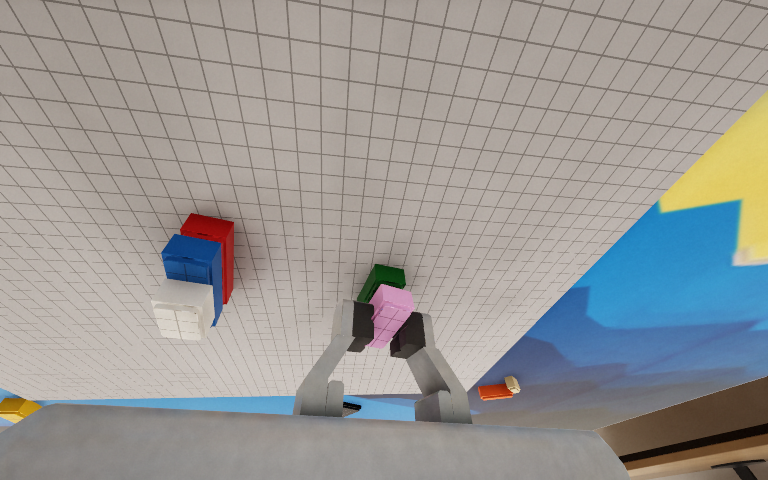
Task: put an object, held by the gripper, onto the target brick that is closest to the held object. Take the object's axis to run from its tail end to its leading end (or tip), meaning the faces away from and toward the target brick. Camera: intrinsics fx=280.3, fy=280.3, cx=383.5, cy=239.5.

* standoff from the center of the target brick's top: 5.2 mm
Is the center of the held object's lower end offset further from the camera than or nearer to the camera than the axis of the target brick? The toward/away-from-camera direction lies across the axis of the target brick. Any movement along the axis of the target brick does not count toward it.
nearer
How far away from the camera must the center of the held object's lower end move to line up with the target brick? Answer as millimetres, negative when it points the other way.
2.8
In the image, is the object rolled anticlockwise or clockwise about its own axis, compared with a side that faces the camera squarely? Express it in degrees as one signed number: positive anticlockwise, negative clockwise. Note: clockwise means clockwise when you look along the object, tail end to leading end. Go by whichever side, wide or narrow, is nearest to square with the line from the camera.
-30.3
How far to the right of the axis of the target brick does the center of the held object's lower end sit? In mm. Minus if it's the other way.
0.5
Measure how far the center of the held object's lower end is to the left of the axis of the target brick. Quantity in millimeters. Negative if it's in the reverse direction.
-0.5
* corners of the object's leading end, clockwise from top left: (381, 283), (411, 292), (381, 331), (353, 325)
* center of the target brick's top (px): (380, 303)
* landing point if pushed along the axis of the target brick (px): (381, 300)
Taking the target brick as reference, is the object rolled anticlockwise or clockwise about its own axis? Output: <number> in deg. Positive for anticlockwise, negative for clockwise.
-6.3
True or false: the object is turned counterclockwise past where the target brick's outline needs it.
False
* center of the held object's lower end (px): (381, 309)
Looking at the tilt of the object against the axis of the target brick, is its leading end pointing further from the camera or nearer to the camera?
further
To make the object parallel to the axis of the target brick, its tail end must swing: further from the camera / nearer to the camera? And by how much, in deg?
further, 7.0°
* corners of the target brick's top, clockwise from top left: (377, 283), (404, 288), (382, 320), (358, 316)
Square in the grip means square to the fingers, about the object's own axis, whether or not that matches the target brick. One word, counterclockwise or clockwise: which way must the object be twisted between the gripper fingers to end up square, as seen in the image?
counterclockwise
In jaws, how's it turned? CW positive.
+5.2°
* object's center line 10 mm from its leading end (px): (383, 326)
